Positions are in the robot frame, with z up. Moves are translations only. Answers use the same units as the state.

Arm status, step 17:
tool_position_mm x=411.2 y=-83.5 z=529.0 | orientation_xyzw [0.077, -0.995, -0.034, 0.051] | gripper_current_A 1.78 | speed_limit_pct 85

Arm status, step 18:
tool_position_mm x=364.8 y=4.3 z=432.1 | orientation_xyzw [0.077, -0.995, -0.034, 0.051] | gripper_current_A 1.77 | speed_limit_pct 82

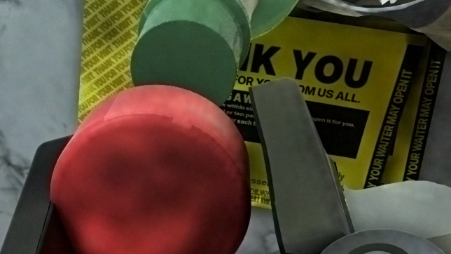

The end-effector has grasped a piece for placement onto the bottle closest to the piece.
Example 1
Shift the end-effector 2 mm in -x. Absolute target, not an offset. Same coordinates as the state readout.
x=362.8 y=4.3 z=432.1
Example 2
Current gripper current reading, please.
1.77 A
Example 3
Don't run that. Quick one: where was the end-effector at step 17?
x=411.2 y=-83.5 z=529.0
